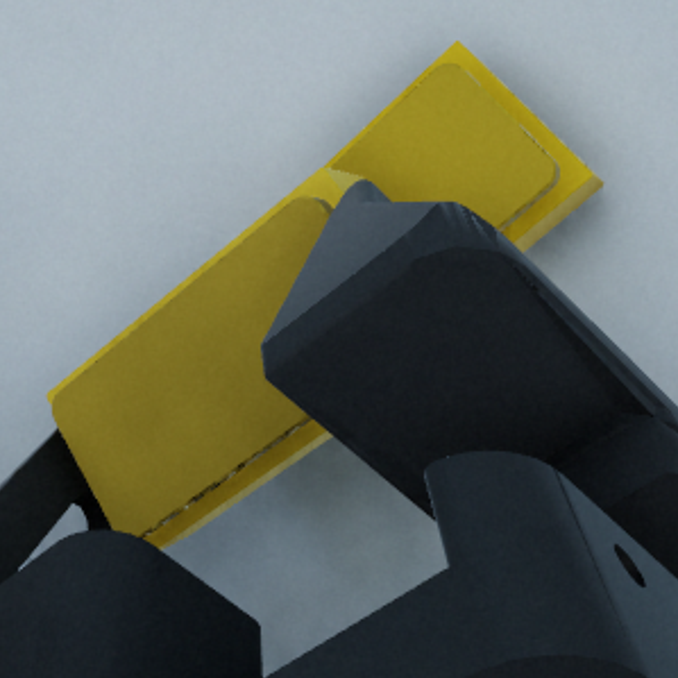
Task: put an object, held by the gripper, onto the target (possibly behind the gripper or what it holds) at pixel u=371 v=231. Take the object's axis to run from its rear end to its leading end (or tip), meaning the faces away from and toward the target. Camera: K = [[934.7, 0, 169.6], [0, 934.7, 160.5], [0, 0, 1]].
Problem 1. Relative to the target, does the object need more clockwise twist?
No.
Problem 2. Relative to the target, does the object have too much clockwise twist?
Yes.
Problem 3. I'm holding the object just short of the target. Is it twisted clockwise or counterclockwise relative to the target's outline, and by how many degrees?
Clockwise, 4 degrees.
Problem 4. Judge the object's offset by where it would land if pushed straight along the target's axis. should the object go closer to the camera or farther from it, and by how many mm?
closer to the camera, 19.0 mm
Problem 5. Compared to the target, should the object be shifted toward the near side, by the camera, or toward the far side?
Toward the near side, 19.0 mm.
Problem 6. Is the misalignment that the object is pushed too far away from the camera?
Yes
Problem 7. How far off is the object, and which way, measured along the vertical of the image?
20.5 mm toward the bottom
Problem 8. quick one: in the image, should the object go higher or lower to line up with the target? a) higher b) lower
a
